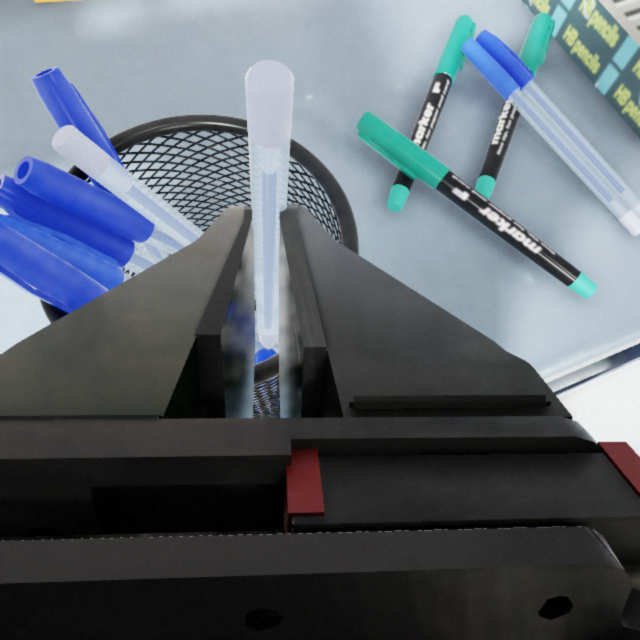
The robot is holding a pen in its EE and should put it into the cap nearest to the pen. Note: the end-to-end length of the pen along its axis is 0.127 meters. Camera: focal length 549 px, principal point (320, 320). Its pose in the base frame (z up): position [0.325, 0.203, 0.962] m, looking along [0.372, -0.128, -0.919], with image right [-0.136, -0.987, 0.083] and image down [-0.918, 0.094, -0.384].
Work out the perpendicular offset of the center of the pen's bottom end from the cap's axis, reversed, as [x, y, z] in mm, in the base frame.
[-2.8, 1.1, 0.0]
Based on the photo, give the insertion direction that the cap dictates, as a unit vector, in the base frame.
[0.00, 0.00, -1.00]
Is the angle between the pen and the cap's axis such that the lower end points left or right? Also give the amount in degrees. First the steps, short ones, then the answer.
Lower end at (268, 350)
50 mm back along its center line: (268, 292)
If it were straight, that would be at (267, 291)
The difference has a component of 1.0 px right
At about 3.57 px/mm, that's 1.0 / 3.57 = 0.3 mm
Its tail end leans asin(0.3 / 50) = 0° that way
=> 0 deg
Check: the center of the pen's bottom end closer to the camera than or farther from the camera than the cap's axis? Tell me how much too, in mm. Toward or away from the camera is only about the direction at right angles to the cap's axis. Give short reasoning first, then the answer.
Lower end at (268, 350), cap at (266, 359)
Gap along the axis ≈ 1.9 mm
Pushed straight in, it lands at (268, 352)
Its miss has a component of 7.4 px farther from the camera
Scale that way ≈ 2.58 px/mm
Offset = 7.4 / 2.58 = 2.9 mm
=> Farther, 2.9 mm
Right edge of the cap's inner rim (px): (276, 359)
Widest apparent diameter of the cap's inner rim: 21 px
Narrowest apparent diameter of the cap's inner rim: 19 px
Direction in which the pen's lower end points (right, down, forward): [-0.09, 0.38, 0.92]
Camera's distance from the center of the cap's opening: 20.2 cm
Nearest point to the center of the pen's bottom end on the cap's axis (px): (266, 358)
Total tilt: 0 deg
